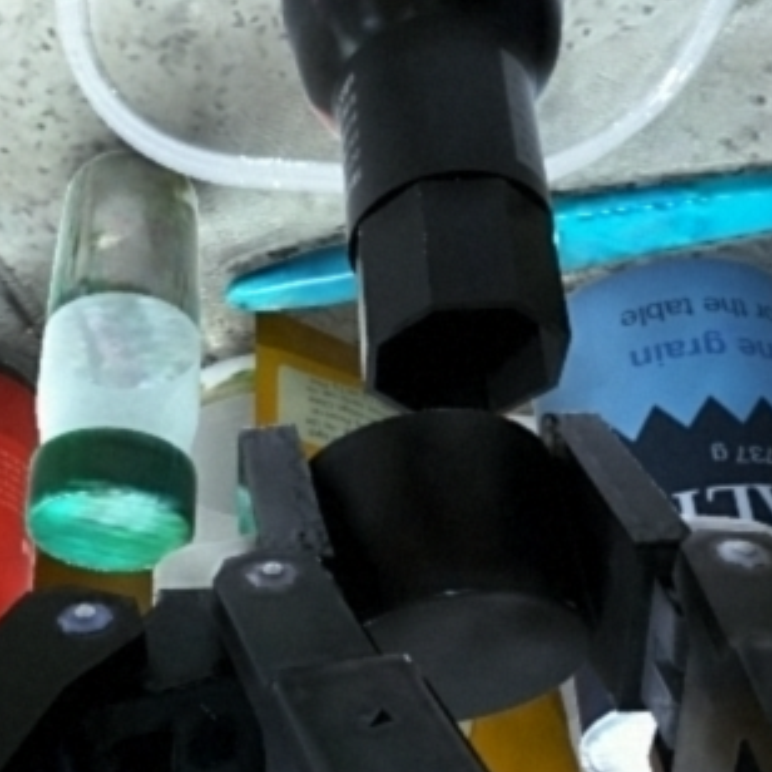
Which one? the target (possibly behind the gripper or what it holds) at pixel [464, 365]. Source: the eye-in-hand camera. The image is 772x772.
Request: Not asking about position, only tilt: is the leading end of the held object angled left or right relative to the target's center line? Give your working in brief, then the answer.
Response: Leading end at (417, 491)
20 mm back along its center line: (444, 625)
If it were straight, that would be at (429, 632)
The difference has a component of 15.4 px right
At about 8.46 px/mm, that's 15.4 / 8.46 = 1.8 mm
Its back end leans asin(1.8 / 20) = 5° that way, so its leading end points left
Final answer: Left

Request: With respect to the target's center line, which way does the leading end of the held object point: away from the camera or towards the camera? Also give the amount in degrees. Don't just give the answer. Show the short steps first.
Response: Leading end at (417, 491)
20 mm back along its center line: (444, 625)
If it were straight, that would be at (429, 632)
The difference has a component of 5.2 px towards the camera
At about 3.58 px/mm, that's 5.2 / 3.58 = 1.5 mm
Its back end leans asin(1.5 / 20) = 4° that way, so its leading end points away from the camera
Final answer: 4° away

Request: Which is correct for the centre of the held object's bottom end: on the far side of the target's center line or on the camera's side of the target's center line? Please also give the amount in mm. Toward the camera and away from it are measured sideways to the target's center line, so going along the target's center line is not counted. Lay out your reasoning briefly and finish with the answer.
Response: Leading end at (417, 491), target at (464, 365)
Gap along the axis ≈ 20.9 mm
Pushed straight on, it lands at (405, 362)
Its miss has a component of 9.3 px towards the camera
Scale that way ≈ 4.33 px/mm
Offset = 9.3 / 4.33 = 2.1 mm
Final answer: 2.1 mm to the camera's side
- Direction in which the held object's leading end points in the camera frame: [-0.04, -0.79, 0.61]
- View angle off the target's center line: 54°
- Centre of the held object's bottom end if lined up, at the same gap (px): (479, 494)
